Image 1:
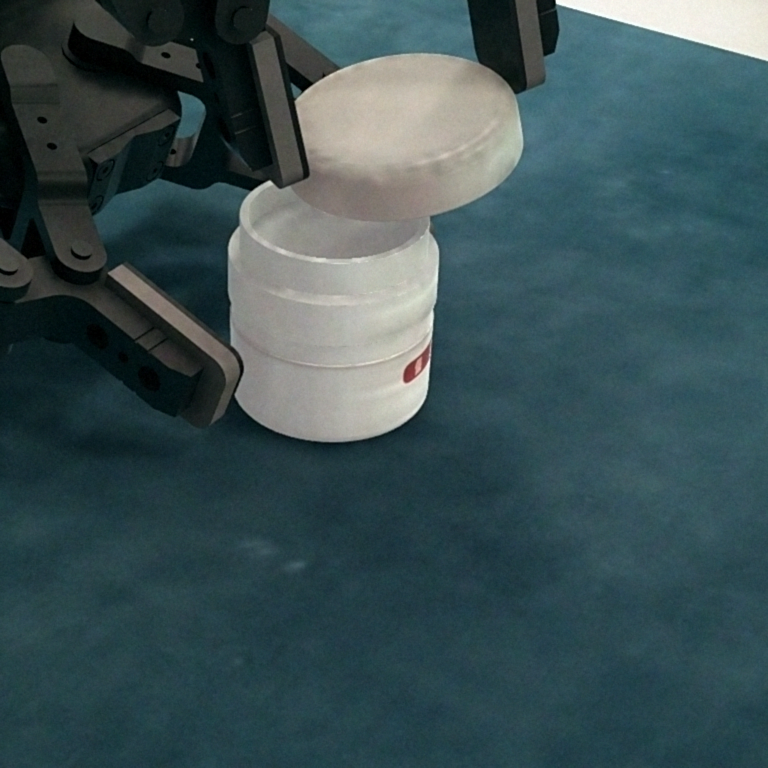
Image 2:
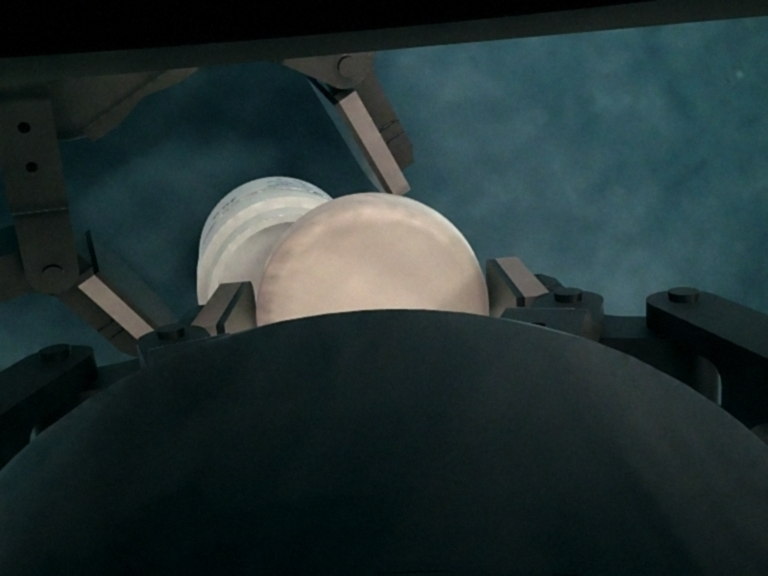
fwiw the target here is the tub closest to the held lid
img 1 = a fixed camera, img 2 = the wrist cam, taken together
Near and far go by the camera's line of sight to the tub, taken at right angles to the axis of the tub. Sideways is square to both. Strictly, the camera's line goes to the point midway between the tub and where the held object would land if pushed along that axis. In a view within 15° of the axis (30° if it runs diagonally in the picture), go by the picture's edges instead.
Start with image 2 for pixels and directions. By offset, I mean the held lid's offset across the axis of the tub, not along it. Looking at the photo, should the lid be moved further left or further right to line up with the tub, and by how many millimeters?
Further left, 16.1 mm
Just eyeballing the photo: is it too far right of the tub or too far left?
It's too far right.
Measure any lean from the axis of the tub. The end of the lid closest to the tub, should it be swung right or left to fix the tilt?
It should be swung left.
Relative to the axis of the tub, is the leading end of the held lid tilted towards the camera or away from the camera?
Away
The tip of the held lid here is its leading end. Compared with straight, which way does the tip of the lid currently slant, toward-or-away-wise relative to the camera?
Away from the camera
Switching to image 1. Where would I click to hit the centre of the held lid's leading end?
(404, 155)
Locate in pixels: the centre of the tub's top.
(334, 214)
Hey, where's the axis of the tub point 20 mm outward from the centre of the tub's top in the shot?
(337, 137)
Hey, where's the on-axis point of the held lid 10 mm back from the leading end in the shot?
(398, 118)
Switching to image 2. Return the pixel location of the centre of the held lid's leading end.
(372, 303)
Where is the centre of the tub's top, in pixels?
(296, 298)
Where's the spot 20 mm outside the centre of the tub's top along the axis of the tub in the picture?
(306, 324)
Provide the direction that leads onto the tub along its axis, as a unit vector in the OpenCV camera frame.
[-0.23, -0.29, 0.93]
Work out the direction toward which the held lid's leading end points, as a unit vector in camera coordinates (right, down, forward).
[-0.04, -0.30, 0.95]
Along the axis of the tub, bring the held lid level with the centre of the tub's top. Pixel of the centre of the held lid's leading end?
(362, 289)
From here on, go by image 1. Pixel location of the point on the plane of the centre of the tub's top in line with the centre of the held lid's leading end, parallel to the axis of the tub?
(401, 200)
